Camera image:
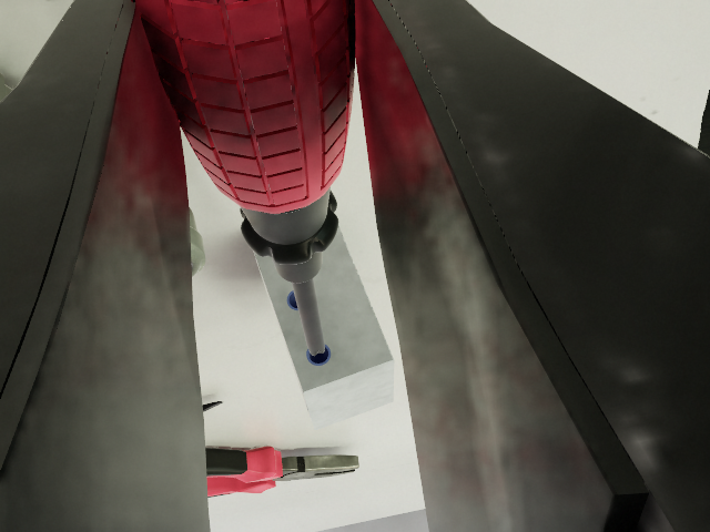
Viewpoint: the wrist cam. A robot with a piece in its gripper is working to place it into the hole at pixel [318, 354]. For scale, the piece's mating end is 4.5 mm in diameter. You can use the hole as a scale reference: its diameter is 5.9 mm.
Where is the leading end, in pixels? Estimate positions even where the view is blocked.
(317, 351)

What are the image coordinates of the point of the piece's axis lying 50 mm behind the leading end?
(304, 289)

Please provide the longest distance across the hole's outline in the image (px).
20 px

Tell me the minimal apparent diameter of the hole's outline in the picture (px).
19 px

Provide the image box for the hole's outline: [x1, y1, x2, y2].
[308, 344, 328, 363]

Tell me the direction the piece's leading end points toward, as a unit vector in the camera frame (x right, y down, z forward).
[0.01, 0.35, 0.94]

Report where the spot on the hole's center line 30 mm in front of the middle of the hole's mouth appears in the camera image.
(310, 315)

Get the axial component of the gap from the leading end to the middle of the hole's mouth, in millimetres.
27.7 mm

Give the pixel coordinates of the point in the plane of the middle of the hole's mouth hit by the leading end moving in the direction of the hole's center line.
(324, 384)

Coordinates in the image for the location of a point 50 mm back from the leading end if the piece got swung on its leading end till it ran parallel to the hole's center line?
(298, 267)

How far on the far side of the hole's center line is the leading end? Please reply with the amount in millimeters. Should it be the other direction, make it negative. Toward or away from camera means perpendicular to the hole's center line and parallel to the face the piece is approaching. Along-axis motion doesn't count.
-9.6

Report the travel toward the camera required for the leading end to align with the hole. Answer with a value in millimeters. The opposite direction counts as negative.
-9.6

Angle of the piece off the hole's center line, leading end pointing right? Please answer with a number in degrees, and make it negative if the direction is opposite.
0

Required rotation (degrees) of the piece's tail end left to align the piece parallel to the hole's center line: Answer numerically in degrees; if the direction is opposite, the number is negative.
0

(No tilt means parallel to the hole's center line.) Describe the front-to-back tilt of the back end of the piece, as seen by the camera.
Leaning toward the camera
